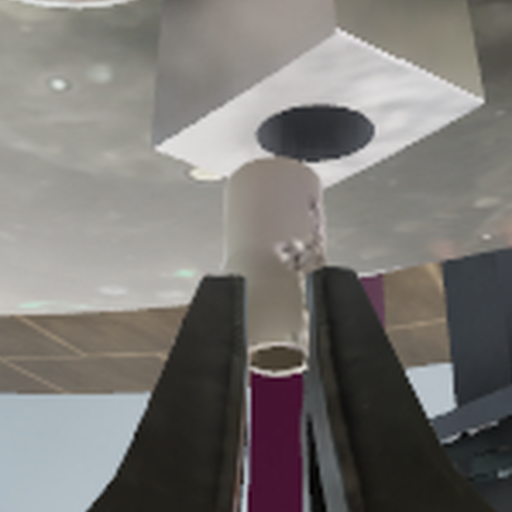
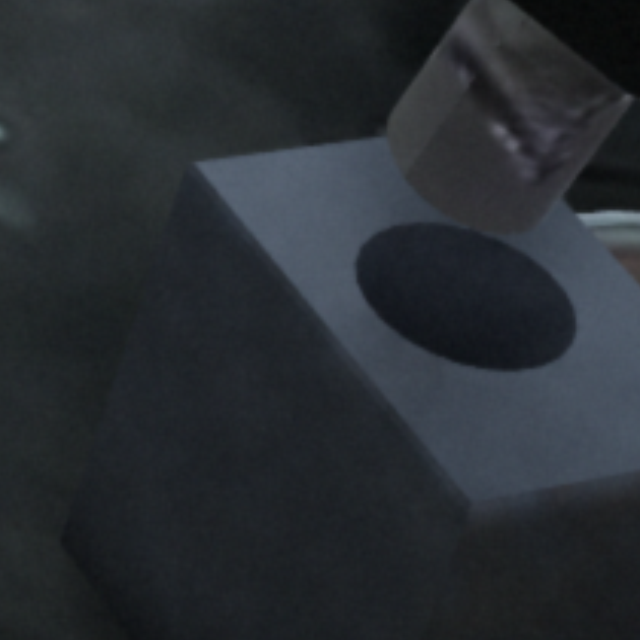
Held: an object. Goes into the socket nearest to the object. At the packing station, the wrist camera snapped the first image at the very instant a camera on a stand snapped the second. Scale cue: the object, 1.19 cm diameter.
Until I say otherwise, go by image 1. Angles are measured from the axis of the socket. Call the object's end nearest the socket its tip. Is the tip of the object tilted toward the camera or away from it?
away
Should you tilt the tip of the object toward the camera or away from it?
toward
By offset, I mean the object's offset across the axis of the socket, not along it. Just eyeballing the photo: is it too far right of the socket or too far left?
It's too far left.
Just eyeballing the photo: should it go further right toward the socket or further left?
It should go further right.
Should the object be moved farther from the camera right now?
No
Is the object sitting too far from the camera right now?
Yes
